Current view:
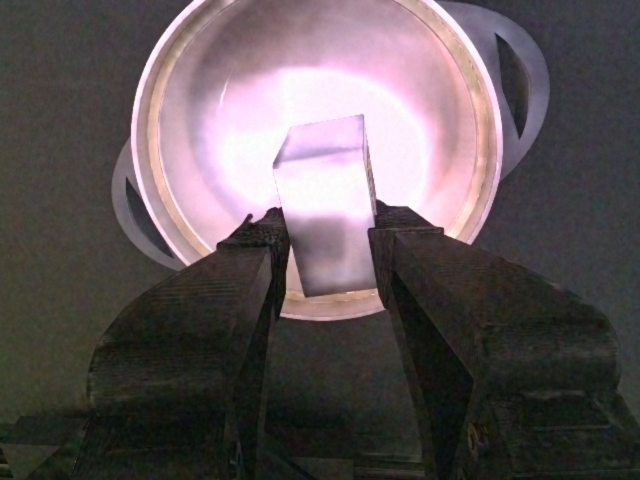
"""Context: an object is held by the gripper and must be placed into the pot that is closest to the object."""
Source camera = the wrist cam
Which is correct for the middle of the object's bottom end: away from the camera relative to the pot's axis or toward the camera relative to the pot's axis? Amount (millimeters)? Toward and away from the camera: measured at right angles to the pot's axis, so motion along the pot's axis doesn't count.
1.2 mm away

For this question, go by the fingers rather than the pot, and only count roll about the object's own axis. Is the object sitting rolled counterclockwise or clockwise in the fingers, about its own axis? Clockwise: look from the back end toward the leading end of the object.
Counterclockwise

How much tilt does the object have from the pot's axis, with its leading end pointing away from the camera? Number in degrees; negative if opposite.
-1.2

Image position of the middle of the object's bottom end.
(338, 179)

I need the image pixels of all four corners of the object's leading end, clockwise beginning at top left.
(291, 125), (363, 112), (381, 228), (316, 237)

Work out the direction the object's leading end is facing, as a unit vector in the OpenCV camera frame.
[0.08, -0.47, 0.88]

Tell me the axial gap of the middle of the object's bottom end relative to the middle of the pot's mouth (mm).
3.1

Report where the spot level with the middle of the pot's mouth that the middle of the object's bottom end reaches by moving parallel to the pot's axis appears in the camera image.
(338, 175)
